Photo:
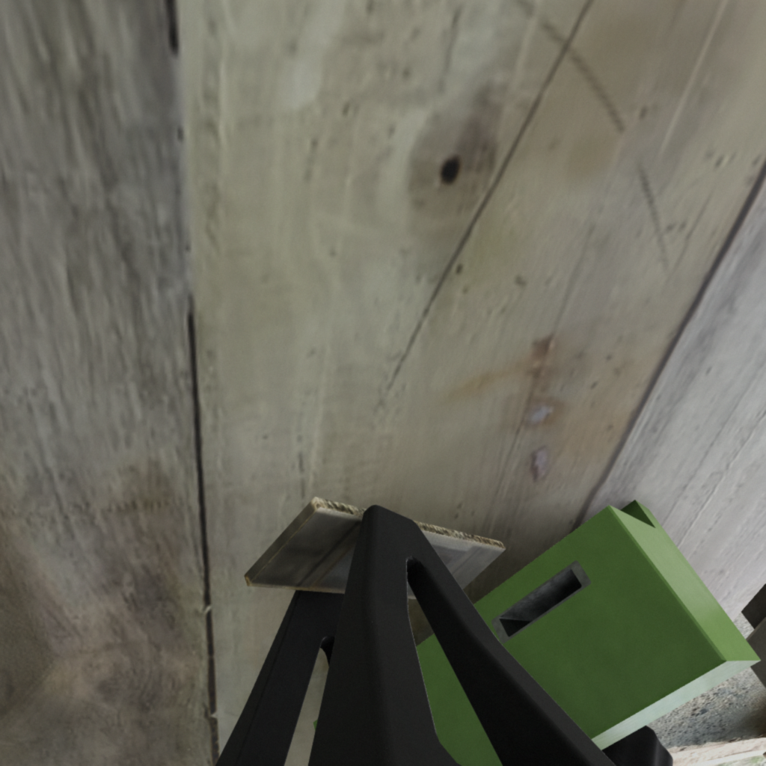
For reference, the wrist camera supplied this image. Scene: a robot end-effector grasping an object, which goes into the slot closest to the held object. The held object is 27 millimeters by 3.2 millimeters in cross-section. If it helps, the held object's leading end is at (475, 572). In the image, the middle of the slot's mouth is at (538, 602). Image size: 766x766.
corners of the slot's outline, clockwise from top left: (498, 617), (570, 567), (582, 586), (508, 637)
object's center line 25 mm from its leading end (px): (430, 565)
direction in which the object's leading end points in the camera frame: [0.64, 0.32, 0.70]
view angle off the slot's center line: 26 deg
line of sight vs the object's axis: 31 deg
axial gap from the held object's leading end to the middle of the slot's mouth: 16.0 mm
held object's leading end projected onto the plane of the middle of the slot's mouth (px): (500, 576)
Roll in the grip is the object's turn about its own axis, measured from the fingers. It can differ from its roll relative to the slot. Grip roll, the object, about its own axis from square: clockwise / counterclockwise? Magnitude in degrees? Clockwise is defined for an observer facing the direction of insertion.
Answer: 9 deg counterclockwise
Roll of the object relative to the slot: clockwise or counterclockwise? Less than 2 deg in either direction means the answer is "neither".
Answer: counterclockwise
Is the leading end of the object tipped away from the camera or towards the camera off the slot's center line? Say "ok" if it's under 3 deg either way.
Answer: ok
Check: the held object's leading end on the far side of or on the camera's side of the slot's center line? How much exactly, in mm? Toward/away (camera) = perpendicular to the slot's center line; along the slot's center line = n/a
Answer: 14.8 mm to the far side
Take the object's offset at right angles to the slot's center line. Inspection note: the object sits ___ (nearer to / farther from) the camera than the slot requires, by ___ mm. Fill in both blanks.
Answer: Farther from, 14.8 mm
